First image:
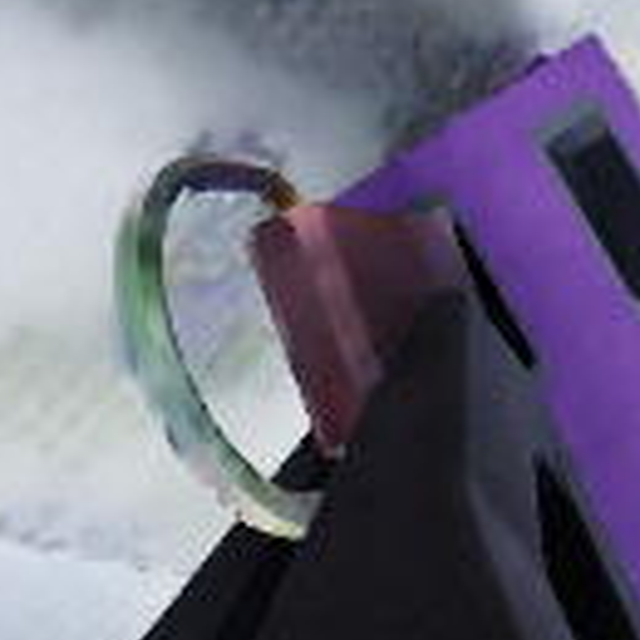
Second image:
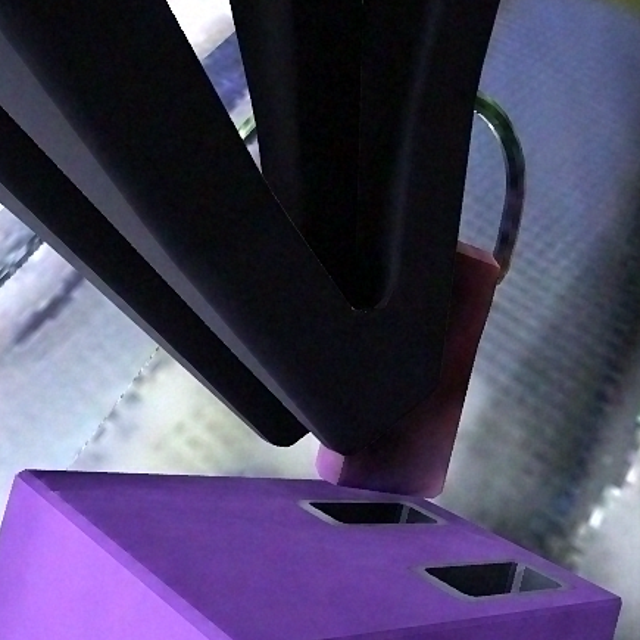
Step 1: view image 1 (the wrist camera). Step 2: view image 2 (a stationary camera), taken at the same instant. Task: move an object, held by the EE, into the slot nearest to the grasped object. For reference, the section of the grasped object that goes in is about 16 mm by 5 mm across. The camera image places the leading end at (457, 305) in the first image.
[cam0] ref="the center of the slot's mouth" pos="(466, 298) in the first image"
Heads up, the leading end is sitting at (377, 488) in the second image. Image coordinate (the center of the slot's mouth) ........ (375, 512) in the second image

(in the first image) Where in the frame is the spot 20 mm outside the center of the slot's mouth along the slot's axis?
(397, 314)
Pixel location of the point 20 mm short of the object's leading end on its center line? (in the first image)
(367, 320)
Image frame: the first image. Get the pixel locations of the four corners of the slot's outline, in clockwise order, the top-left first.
(394, 235), (447, 202), (539, 363), (485, 394)
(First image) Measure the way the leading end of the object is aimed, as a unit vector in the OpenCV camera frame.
[0.29, 0.00, 0.96]
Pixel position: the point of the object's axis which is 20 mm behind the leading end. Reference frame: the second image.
(421, 312)
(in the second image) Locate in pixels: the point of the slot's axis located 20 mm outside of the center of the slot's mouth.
(422, 337)
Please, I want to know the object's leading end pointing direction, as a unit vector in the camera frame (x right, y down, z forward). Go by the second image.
[-0.26, 0.96, -0.10]
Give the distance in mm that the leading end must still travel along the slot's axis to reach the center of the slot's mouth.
2.7 mm
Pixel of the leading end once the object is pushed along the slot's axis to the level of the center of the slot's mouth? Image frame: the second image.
(371, 511)
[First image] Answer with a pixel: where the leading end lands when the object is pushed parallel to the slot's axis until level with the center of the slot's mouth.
(465, 303)
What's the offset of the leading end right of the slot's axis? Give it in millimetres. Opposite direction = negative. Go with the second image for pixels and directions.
-0.5
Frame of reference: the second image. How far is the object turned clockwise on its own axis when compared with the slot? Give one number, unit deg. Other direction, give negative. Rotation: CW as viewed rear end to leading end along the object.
8
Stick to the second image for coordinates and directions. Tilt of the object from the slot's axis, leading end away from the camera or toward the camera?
Toward
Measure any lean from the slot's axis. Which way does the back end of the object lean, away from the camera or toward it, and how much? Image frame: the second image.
Away from the camera, 4 degrees.
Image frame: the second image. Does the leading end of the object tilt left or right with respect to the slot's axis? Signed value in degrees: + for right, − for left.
1
